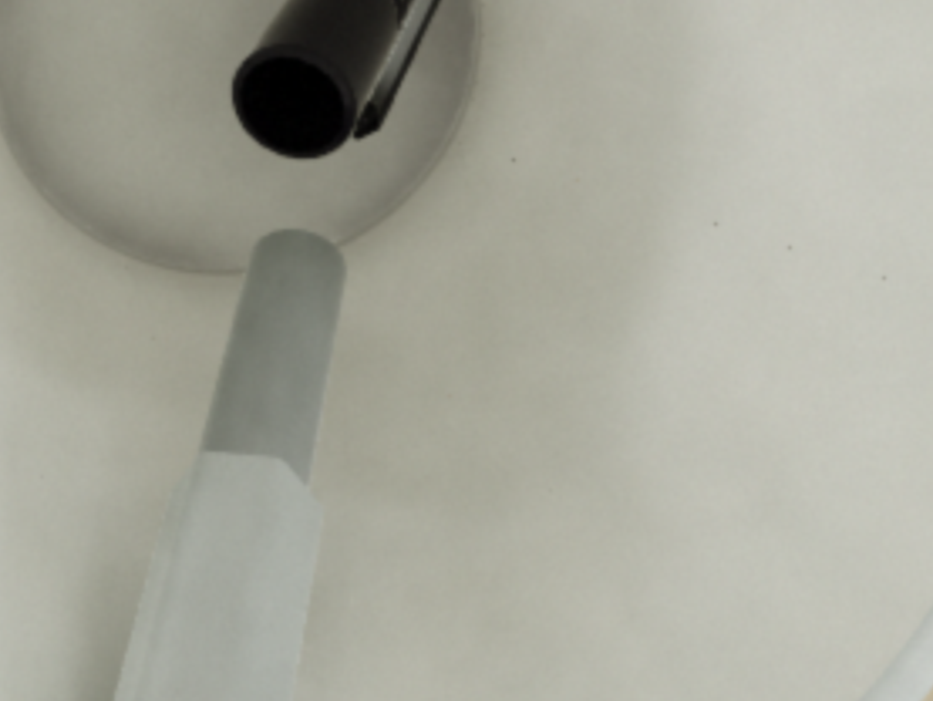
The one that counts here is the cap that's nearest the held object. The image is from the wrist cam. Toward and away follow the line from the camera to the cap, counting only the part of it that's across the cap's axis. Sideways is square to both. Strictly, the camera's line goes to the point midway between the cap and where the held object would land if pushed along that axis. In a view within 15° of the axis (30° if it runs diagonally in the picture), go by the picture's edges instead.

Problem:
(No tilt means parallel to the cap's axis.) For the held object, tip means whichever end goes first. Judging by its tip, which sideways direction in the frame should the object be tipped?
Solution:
Right
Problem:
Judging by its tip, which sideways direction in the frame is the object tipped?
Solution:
Left
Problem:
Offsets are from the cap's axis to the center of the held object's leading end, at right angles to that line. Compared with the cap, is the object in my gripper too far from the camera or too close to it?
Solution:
It's too far from the camera.
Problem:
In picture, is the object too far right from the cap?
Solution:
Yes
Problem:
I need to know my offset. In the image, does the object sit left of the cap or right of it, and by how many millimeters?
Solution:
Right of it, 7 mm
